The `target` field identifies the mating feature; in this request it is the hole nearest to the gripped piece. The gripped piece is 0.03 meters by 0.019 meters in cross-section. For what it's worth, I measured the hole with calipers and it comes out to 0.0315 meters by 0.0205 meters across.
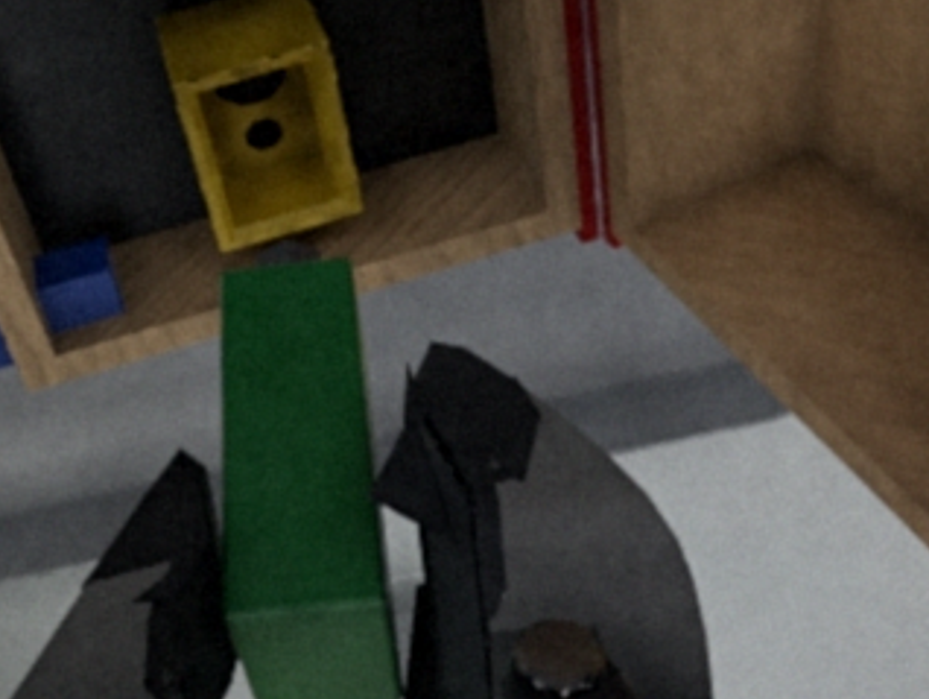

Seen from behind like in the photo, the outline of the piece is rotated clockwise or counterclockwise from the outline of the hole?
clockwise
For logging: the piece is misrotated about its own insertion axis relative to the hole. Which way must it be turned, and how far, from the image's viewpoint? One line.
counterclockwise 2.7 degrees
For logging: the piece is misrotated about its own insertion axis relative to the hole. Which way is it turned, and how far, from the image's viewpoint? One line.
clockwise 2.7 degrees
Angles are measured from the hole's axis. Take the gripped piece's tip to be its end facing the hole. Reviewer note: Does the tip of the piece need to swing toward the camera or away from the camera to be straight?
The tip needs to swing 8.2° away from the camera.
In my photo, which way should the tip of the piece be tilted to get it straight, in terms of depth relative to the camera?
Away from the camera
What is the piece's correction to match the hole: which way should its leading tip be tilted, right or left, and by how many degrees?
Left, 11.5 degrees
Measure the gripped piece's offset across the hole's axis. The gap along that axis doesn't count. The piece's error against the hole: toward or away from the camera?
Toward
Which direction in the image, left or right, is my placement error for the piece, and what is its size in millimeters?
Left, 3.5 mm
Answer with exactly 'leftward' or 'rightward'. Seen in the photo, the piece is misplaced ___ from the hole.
leftward
